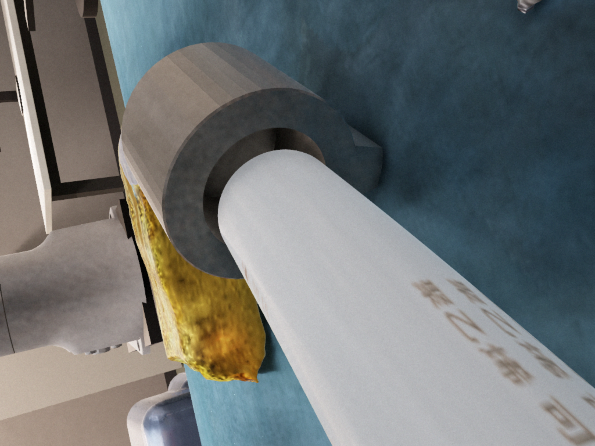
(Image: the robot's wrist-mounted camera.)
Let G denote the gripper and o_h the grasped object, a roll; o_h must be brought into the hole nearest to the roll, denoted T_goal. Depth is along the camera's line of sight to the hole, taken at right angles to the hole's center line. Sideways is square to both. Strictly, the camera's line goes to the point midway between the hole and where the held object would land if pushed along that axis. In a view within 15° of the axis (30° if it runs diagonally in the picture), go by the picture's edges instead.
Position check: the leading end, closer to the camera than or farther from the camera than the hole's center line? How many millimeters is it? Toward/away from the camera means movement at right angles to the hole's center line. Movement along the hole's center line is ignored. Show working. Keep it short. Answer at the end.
Leading end at [277, 207], hole at [267, 192]
Gap along the axis ≈ 6.4 mm
Pushed straight in, it lands at [268, 197]
Its miss has a component of 4.5 px farther from the camera
Scale that way ≈ 2.47 px/mm
Offset = 4.5 / 2.47 = 1.8 mm
=> farther, 1.8 mm

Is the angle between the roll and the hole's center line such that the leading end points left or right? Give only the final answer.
right

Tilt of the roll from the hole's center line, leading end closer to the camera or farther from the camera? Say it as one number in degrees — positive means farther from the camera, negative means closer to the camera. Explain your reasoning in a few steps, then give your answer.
Leading end at [277, 207]
50 mm back along its center line: [345, 291]
If it were straight, that would be at [368, 305]
The difference has a component of 23.6 px closer to the camera
At about 2.59 px/mm, that's 23.6 / 2.59 = 9.1 mm
Its rear end leans asin(9.1 / 50) = 10° that way, so its leading end points farther from the camera
=> 10

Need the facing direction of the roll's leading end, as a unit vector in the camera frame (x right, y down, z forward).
[-0.34, -0.41, 0.84]

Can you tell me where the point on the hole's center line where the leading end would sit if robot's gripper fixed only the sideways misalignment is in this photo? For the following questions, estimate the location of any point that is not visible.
[276, 202]
